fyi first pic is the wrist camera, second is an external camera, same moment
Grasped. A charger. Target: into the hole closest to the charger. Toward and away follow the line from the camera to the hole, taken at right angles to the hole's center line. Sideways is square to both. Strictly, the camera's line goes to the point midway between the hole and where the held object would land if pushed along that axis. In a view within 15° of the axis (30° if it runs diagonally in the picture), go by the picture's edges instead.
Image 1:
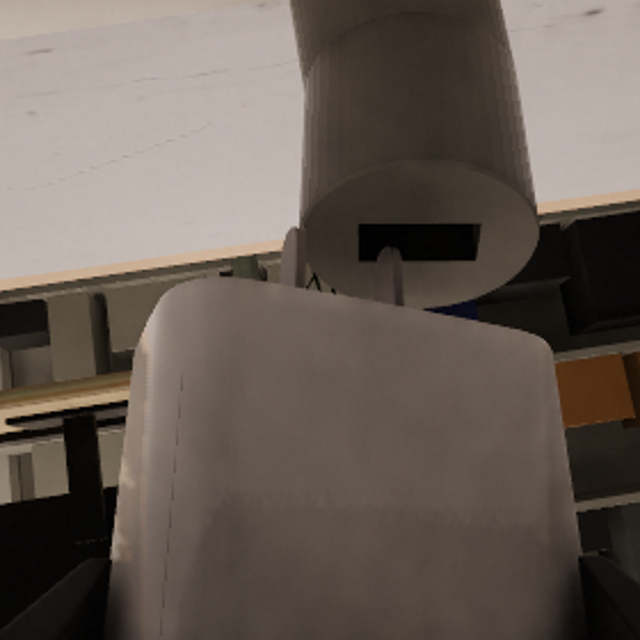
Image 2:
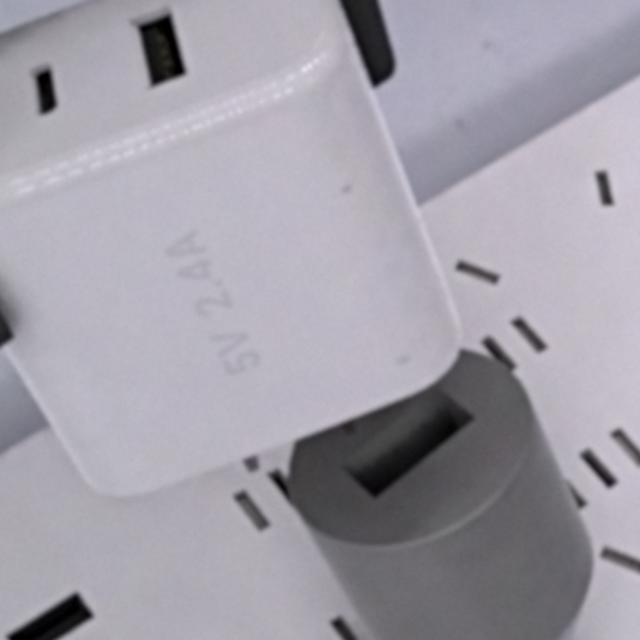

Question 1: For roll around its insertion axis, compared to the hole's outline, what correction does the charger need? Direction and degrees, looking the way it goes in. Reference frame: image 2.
Counterclockwise 23°
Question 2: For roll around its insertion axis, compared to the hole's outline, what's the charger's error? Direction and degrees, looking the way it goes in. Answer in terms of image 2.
Clockwise 23°
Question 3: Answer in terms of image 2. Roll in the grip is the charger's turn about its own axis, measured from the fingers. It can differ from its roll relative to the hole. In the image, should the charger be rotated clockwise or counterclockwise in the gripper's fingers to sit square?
counterclockwise
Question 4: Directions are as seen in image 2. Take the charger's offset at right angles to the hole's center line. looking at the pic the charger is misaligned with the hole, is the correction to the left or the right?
to the right
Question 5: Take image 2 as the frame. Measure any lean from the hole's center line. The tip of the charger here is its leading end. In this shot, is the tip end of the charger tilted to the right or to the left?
It's tilted to the left.
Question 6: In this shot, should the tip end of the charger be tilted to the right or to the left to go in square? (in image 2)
It should be tilted to the right.
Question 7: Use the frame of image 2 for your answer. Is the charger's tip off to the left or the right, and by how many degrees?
The left, 2°
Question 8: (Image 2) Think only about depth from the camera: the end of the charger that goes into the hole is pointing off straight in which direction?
Away from the camera
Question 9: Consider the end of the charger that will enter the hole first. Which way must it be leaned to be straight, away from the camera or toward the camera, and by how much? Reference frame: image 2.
Toward the camera, 4°
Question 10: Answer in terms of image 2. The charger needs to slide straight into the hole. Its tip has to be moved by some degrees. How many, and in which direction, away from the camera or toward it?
4 degrees, toward the camera.
